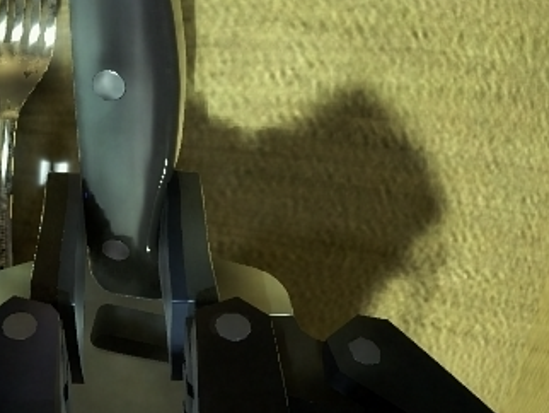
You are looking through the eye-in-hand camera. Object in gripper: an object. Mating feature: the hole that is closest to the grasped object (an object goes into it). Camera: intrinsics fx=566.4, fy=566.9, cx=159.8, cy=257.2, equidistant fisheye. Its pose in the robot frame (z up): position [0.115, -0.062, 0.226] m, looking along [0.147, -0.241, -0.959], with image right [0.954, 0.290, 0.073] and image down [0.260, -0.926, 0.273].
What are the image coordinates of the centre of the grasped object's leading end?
(138, 285)

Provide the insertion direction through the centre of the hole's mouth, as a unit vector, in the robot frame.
[0.14, -0.82, -0.56]

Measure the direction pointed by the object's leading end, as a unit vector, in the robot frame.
[0.28, -0.83, -0.48]

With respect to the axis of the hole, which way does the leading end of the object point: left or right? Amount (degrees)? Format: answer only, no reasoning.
Right, 8.2°

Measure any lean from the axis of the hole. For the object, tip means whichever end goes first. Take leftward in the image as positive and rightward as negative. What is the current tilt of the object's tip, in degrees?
-8.2°

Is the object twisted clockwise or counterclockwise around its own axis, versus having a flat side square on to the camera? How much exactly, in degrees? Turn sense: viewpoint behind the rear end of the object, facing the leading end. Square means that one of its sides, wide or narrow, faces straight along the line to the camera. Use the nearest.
Clockwise, 13.1°

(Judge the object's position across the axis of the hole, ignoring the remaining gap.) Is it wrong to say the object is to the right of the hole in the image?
Yes

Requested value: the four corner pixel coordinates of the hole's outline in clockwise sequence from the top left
(99, 301), (186, 319), (179, 365), (87, 346)

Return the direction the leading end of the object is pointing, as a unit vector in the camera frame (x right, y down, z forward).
[-0.01, 0.71, 0.70]

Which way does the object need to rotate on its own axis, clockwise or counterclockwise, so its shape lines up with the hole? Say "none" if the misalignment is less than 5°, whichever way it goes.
none

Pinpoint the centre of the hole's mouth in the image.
(138, 332)

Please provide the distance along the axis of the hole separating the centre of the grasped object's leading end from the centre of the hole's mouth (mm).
24.9 mm

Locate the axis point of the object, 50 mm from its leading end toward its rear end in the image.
(134, 99)

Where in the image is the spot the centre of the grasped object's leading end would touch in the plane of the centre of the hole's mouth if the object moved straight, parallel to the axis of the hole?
(128, 339)

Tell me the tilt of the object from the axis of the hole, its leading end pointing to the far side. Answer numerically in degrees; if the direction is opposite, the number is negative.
-4.0

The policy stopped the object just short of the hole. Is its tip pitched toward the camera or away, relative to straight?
Its tip is pitched toward the camera.

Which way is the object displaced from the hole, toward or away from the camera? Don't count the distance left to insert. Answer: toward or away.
toward

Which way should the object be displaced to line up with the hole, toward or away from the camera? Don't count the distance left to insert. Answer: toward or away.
away
